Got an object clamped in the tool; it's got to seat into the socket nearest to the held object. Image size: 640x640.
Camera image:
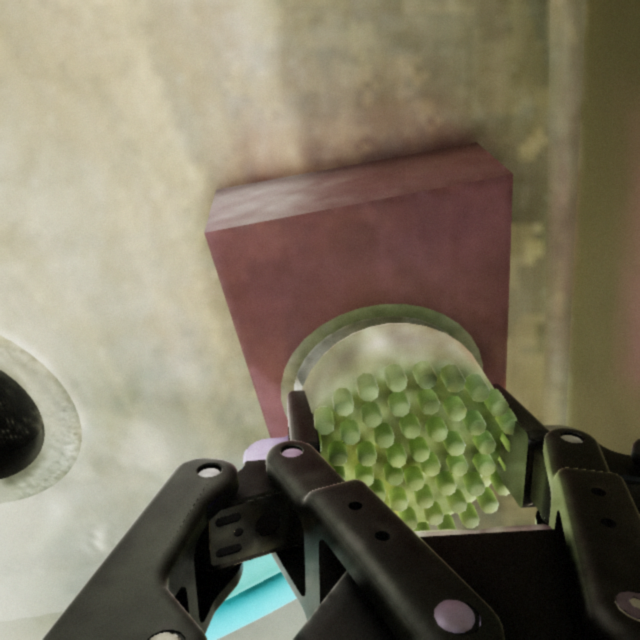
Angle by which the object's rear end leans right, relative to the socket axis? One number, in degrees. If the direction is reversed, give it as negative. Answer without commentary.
2
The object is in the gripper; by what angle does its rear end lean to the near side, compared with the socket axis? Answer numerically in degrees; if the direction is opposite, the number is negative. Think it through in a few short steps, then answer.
If it were straight, the object would be seen about 44° from end-on
It's seen about 37° from end-on
Its rear end leans 44 - 37 = 7° to the near side, so its leading end points to the far side
Final answer: 7
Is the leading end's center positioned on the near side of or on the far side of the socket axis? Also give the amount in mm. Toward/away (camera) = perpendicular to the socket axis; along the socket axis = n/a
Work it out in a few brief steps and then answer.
Leading end at (389, 398), socket at (382, 389)
Gap along the axis ≈ 10.2 mm
Pushed straight in, it lands at (384, 378)
Its miss has a component of 10.3 px to the near side
Scale that way ≈ 2.13 px/mm
Offset = 10.3 / 2.13 = 4.8 mm
Final answer: Near side, 4.8 mm
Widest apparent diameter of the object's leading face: 175 px
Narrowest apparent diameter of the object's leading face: 141 px
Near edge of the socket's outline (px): (364, 319)
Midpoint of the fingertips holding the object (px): (391, 410)
